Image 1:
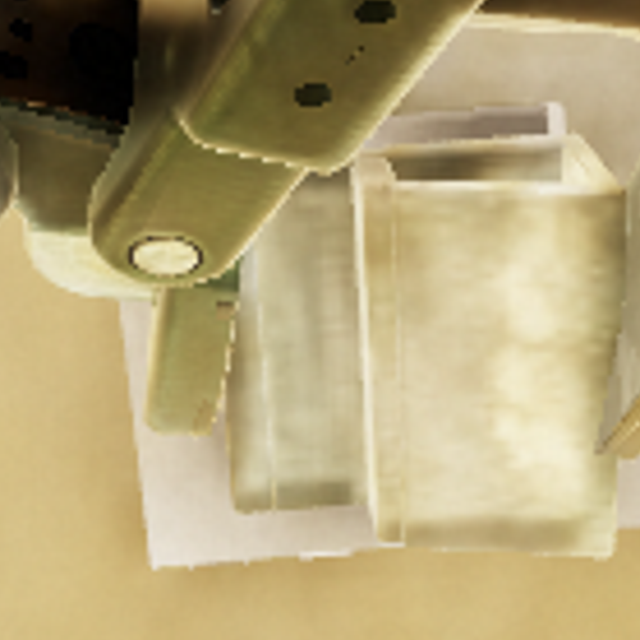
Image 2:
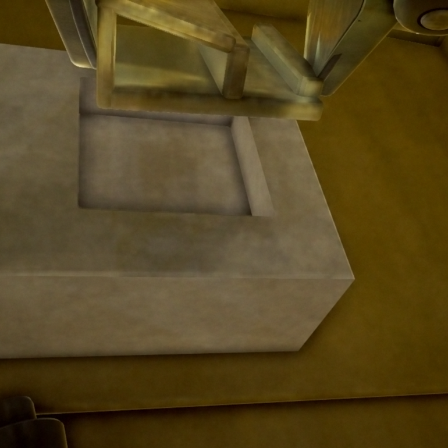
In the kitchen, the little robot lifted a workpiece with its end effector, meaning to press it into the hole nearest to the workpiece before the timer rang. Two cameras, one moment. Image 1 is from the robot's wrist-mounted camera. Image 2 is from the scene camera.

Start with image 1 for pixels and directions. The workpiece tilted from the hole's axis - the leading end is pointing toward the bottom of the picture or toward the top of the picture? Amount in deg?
15 deg up
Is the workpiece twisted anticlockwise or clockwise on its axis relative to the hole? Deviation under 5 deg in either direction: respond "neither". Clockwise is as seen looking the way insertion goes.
neither
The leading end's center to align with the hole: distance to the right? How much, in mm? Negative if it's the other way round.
2.1
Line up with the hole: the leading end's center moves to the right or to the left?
Right
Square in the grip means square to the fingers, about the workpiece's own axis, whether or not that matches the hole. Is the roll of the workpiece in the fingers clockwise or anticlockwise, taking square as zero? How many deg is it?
10 deg anticlockwise
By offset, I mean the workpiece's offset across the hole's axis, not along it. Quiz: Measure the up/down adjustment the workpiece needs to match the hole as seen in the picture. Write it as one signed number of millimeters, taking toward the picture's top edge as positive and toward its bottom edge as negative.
+0.9 mm
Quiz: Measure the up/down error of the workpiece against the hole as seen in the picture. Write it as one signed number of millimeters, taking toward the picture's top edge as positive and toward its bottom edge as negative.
-0.9 mm
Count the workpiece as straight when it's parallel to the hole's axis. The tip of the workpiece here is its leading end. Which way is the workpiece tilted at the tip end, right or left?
Left
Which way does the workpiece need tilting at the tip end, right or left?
Right
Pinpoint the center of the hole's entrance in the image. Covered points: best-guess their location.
[406, 293]
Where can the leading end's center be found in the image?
[400, 323]
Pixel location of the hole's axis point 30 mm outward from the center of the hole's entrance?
[427, 333]
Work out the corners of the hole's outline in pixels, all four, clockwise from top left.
[215, 133], [562, 102], [585, 450], [252, 480]
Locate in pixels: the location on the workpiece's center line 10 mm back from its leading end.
[413, 362]
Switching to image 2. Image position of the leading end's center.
[196, 76]
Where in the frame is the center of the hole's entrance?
[171, 142]
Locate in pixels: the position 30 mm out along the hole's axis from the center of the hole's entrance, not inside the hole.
[198, 27]
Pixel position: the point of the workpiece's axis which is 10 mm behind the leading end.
[201, 28]
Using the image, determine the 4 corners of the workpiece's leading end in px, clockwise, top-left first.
[96, 39], [263, 52], [321, 122], [96, 110]
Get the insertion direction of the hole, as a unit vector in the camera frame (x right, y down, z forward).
[-0.22, 0.62, 0.75]
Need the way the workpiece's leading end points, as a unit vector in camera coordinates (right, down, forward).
[-0.13, 0.81, 0.57]
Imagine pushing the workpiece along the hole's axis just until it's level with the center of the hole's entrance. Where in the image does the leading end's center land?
[180, 141]
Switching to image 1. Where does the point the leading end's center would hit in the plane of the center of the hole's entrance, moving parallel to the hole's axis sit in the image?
[390, 299]
